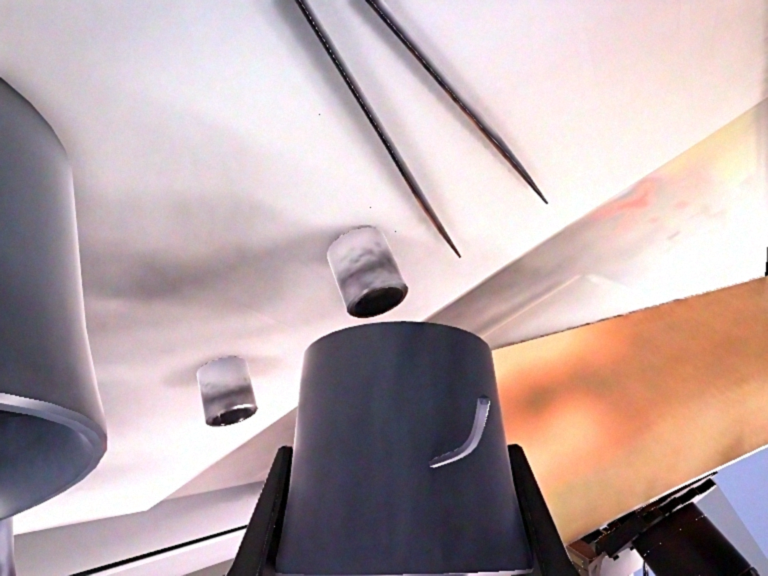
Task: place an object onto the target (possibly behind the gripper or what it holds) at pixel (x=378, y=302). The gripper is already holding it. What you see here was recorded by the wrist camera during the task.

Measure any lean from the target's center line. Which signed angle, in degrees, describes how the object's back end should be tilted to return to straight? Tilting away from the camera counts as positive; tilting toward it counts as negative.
+5°
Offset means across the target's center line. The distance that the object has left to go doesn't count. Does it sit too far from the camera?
Yes.
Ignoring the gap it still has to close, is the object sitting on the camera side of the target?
No
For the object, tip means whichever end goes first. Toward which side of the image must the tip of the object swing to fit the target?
Left
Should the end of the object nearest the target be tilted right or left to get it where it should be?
left
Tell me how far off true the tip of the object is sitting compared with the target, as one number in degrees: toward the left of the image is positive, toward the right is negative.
-19°
